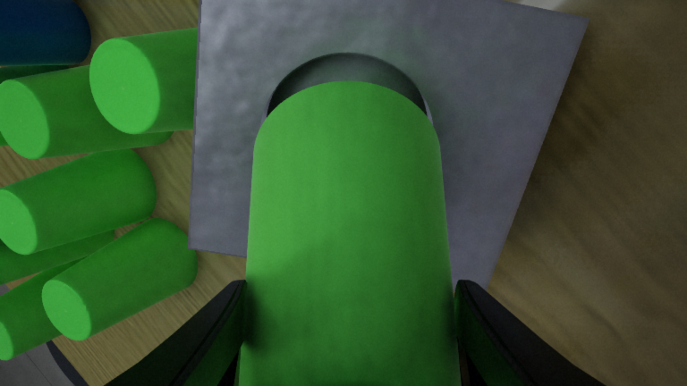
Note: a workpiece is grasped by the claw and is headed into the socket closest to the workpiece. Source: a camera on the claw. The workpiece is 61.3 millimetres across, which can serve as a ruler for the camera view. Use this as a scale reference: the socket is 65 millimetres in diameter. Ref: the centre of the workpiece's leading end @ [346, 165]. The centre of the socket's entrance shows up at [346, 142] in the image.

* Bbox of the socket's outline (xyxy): [259, 52, 433, 219]
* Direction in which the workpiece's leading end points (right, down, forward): [0.00, -0.66, 0.75]
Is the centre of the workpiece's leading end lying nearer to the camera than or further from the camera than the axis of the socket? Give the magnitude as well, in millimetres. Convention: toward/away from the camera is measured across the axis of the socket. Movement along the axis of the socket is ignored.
Further, 0.9 mm
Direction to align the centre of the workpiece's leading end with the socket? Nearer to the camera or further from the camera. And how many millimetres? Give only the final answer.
Nearer, 0.9 mm
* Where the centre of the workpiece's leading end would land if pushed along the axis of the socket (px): [347, 145]
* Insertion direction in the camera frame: [0.01, -0.41, 0.91]
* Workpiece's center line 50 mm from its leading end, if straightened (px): [346, 242]
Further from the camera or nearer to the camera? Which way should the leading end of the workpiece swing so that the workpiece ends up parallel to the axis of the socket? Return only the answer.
Further
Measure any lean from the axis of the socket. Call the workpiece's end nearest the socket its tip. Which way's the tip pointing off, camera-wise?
Toward the camera.
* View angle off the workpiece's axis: 37.5°
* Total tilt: 17.0°
